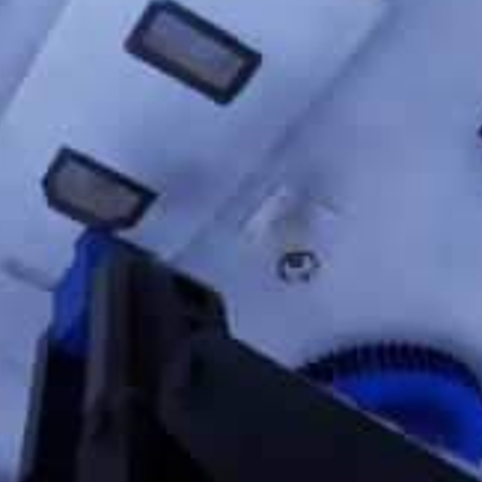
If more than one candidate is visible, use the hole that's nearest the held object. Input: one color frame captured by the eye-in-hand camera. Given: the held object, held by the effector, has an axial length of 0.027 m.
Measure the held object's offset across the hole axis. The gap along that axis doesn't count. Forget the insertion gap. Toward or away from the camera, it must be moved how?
Toward the camera
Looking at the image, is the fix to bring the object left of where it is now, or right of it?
The fix is to bring it left.
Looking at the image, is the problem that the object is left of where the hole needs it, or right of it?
It's right of it.
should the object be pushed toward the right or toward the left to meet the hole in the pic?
toward the left
